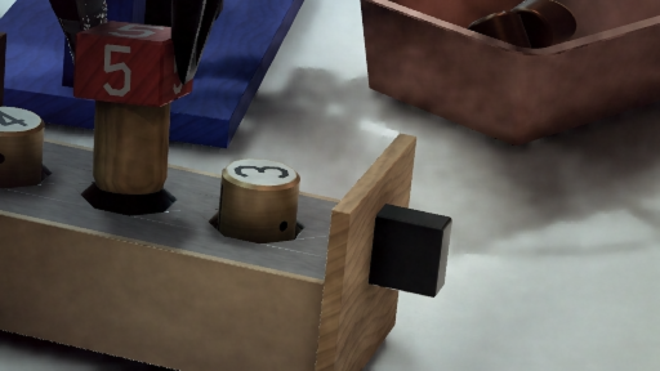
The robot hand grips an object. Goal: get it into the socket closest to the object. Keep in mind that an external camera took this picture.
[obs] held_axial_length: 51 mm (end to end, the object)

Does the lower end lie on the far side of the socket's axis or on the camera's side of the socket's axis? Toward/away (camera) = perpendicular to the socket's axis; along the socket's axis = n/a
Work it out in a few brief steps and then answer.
Lower end at (129, 187), socket at (128, 197)
Gap along the axis ≈ 4.5 mm
Pushed straight in, it lands at (128, 200)
Its miss has a component of 3.1 px towards the camera
Scale that way ≈ 1.19 px/mm
Offset = 3.1 / 1.19 = 2.6 mm
=> Camera's side

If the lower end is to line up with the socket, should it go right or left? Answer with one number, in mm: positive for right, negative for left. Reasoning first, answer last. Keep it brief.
Lower end at (129, 187), socket at (128, 197)
Gap along the axis ≈ 4.5 mm
Pushed straight in, it lands at (128, 200)
Its miss has a component of 0.2 px left
Scale that way ≈ 3.1 px/mm
Offset = 0.2 / 3.1 = 0.1 mm
=> 0.1

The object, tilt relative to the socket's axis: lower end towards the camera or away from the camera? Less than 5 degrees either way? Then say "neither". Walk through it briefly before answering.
If it were straight, the object would be seen about 68° from end-on
It's seen about 77° from end-on
Its upper end leans 77 - 68 = 9° away from the camera, so its lower end points towards the camera
=> Towards
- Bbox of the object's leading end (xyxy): [94, 179, 163, 195]
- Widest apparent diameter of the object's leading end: 69 px
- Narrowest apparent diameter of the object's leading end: 15 px
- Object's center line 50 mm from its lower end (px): (135, 34)
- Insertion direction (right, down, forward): [-0.10, 0.92, 0.37]
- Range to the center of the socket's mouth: 86.8 cm
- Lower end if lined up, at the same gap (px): (129, 184)
